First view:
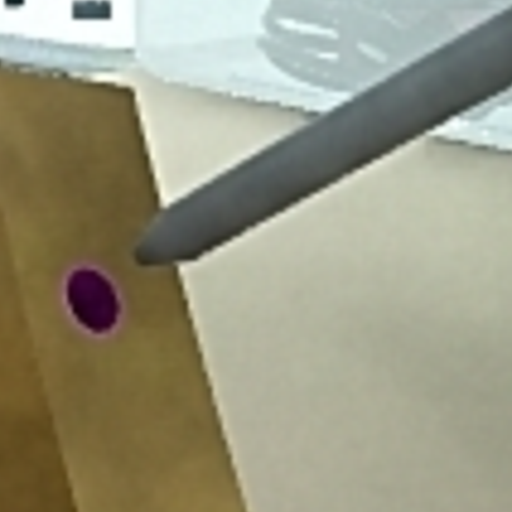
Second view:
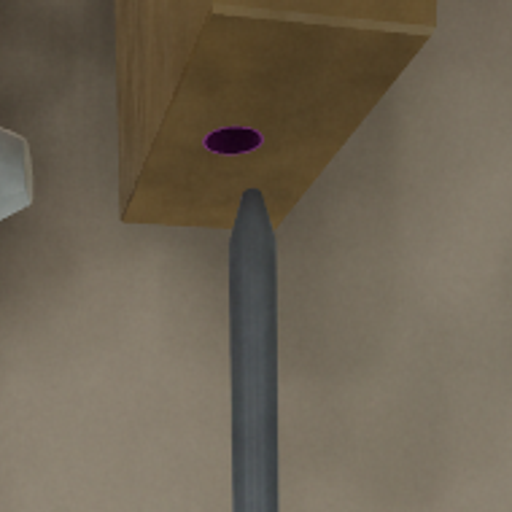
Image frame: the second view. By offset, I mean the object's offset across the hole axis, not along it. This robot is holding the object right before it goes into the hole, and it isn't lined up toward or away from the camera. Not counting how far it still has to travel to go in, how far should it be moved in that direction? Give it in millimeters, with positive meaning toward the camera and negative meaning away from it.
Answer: -1.7 mm
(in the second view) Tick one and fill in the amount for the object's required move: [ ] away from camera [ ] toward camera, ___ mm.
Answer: Away from camera, 1.7 mm
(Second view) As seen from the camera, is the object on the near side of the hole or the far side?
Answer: near
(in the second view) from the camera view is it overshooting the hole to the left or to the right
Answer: to the right
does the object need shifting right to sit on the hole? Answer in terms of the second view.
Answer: no
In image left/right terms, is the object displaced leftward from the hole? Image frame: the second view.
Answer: No
